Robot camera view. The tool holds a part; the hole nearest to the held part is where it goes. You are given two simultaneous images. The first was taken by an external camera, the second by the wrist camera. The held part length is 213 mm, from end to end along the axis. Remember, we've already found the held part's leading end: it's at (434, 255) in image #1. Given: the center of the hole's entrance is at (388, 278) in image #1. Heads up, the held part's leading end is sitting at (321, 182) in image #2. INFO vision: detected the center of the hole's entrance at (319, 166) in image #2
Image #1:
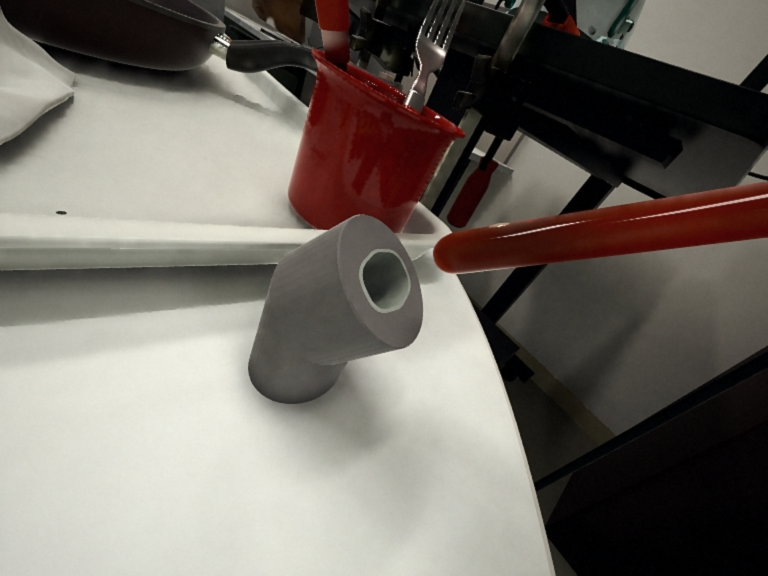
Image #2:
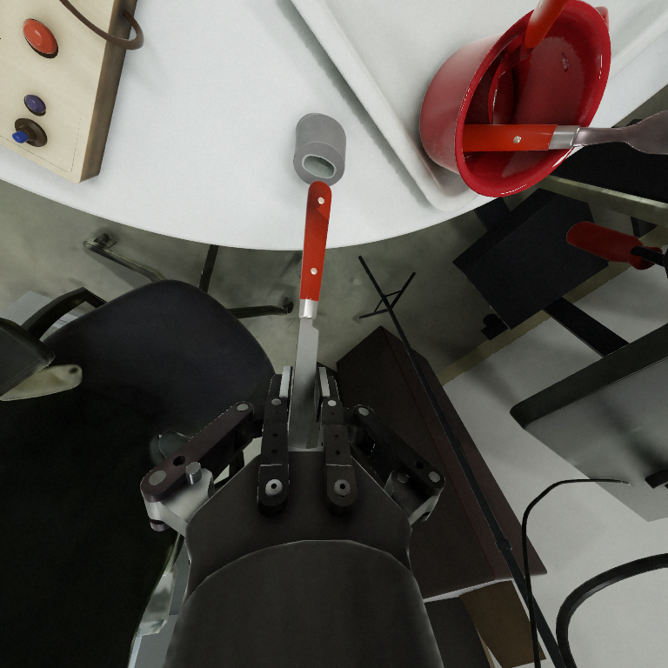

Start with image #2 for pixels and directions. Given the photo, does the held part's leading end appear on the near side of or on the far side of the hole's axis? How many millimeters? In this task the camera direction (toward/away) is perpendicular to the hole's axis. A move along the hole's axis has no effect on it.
0 mm

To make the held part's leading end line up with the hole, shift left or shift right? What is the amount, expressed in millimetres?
left, 2 mm

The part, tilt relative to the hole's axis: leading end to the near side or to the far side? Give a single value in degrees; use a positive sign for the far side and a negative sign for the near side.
-14.3

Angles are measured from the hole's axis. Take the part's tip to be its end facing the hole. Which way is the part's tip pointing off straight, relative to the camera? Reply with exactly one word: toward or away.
toward

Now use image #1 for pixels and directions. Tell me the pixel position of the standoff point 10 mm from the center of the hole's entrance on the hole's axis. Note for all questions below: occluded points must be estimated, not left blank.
(419, 266)

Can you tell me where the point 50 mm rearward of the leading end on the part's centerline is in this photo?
(697, 218)

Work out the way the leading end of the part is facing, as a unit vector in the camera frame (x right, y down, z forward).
[-0.90, 0.09, 0.42]

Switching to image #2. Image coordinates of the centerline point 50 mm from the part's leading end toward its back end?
(314, 249)

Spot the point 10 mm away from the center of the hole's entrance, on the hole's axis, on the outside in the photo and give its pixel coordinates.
(318, 177)

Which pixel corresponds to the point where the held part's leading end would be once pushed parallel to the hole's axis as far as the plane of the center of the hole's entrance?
(322, 166)

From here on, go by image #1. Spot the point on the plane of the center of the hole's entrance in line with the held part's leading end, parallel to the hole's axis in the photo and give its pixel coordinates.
(389, 273)

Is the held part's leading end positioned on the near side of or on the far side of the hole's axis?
far side

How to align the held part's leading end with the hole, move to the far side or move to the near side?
near side
